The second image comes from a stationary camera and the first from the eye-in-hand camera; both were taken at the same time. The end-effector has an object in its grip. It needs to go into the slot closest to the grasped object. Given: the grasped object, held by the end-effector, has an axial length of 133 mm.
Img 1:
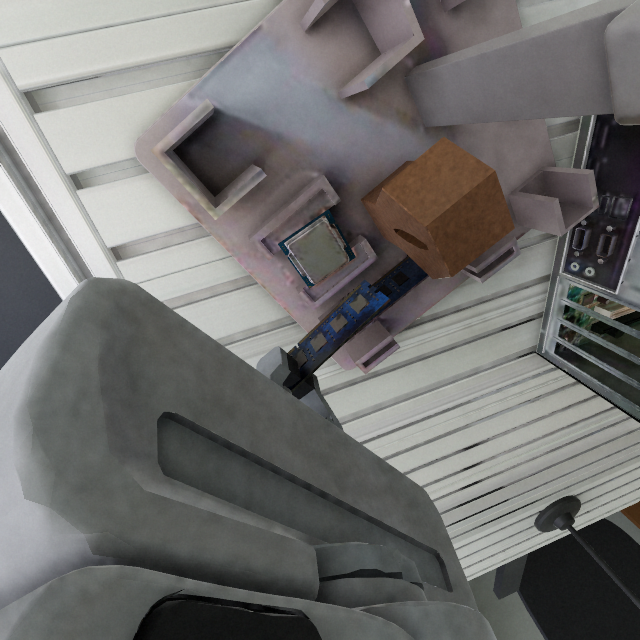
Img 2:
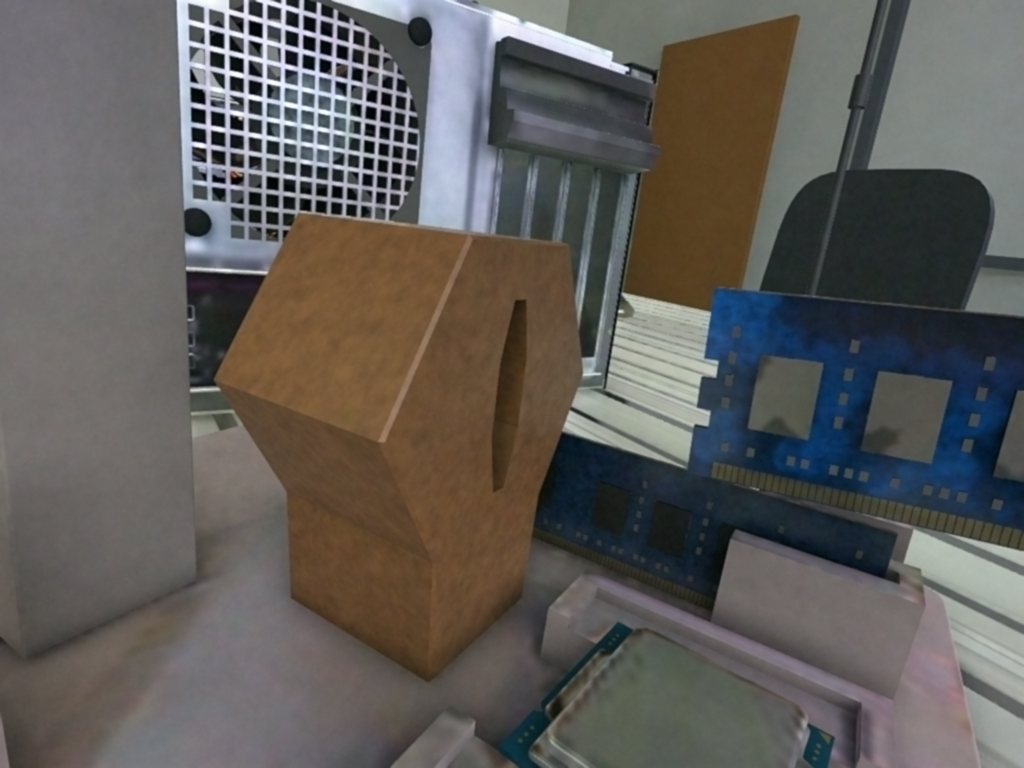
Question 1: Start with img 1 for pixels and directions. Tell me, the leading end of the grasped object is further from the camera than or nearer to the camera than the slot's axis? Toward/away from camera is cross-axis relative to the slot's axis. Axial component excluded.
Nearer

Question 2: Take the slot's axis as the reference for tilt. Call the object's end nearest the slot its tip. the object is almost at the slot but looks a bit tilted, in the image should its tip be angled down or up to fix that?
its tip should be angled down.

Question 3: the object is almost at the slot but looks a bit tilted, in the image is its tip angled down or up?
its tip is angled up.
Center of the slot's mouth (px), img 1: (409, 238)
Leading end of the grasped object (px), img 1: (376, 289)
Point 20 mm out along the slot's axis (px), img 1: (380, 262)
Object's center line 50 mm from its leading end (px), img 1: (309, 352)
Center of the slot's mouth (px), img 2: (509, 399)
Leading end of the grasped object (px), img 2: (700, 382)
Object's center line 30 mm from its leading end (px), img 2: (927, 420)
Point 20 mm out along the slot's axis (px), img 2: (612, 428)
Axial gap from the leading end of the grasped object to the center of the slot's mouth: 31.0 mm
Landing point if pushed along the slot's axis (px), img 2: (532, 343)
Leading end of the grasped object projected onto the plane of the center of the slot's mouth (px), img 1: (423, 251)
